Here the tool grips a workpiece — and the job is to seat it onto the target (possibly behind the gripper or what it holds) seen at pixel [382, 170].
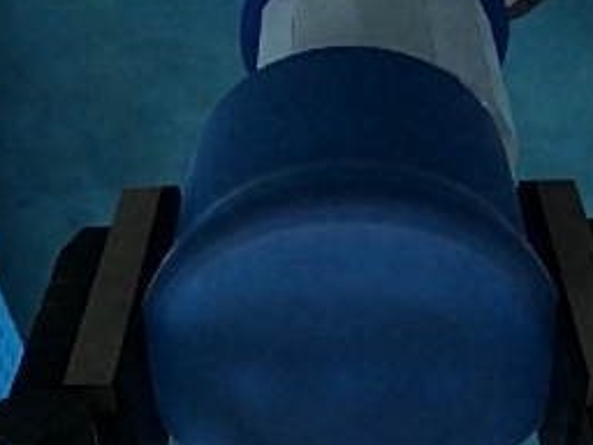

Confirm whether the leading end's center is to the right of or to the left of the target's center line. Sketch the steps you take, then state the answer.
Leading end at (349, 186), target at (382, 170)
Gap along the axis ≈ 3.6 mm
Pushed straight on, it lands at (349, 170)
Its miss has a component of 33.6 px to the left
Scale that way ≈ 6.89 px/mm
Offset = 33.6 / 6.89 = 4.9 mm
So: left
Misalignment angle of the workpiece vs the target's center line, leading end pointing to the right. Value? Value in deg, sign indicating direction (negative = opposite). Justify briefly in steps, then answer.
Leading end at (349, 186)
30 mm back along its center line: (351, 333)
If it were straight, that would be at (353, 346)
The difference has a component of 1.6 px to the left
At about 8.37 px/mm, that's 1.6 / 8.37 = 0.2 mm
Its back end leans asin(0.2 / 30) = 0° that way
So: 0
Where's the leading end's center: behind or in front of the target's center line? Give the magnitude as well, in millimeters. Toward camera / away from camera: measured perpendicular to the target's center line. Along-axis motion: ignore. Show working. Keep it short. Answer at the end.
Leading end at (349, 186), target at (382, 170)
Gap along the axis ≈ 3.6 mm
Pushed straight on, it lands at (349, 170)
Its miss has a component of 1.7 px toward the viewer
Scale that way ≈ 5.35 px/mm
Offset = 1.7 / 5.35 = 0.3 mm
So: in front, 0.3 mm
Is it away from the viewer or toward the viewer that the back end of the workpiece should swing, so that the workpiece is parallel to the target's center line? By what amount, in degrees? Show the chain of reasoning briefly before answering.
If it were straight, the workpiece would be seen about 40° from end-on
It's seen about 36° from end-on
Its back end leans 40 - 36 = 4° toward the viewer, so its leading end points away from the viewer
So: away, 4 degrees
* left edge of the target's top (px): (246, 176)
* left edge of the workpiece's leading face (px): (191, 192)
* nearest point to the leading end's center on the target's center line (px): (383, 186)
